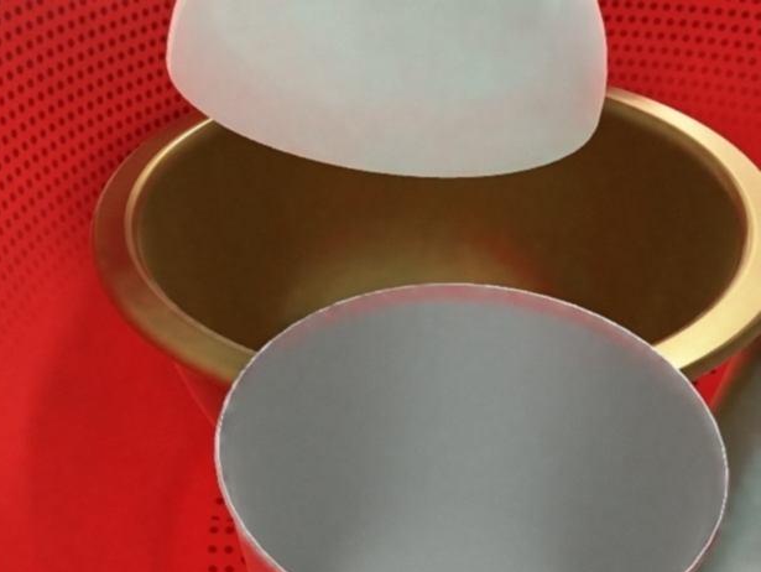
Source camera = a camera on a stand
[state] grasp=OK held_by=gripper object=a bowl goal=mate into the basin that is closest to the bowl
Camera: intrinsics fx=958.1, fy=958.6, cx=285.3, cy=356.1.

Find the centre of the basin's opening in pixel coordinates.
(427, 190)
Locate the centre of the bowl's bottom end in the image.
(381, 78)
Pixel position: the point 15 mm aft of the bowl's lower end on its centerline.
(390, 27)
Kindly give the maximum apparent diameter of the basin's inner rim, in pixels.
622
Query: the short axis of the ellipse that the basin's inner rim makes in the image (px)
312
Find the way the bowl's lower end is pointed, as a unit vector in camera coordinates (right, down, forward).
[-0.10, 0.79, 0.61]
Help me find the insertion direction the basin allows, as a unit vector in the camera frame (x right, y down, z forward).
[0.05, 0.78, 0.63]
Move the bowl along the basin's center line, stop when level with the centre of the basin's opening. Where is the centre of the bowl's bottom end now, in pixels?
(380, 158)
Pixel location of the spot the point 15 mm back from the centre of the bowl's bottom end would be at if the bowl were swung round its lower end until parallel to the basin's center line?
(382, 28)
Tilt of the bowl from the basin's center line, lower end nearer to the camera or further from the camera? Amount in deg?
2 degrees nearer
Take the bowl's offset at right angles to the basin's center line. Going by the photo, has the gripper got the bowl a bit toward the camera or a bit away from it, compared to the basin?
A bit away from the camera, 19.9 mm.
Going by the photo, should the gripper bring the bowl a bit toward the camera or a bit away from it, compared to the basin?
A bit toward the camera, 19.9 mm.
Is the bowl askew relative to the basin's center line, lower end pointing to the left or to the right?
left
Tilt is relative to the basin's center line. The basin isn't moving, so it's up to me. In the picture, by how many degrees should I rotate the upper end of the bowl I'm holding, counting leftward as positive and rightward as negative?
9°
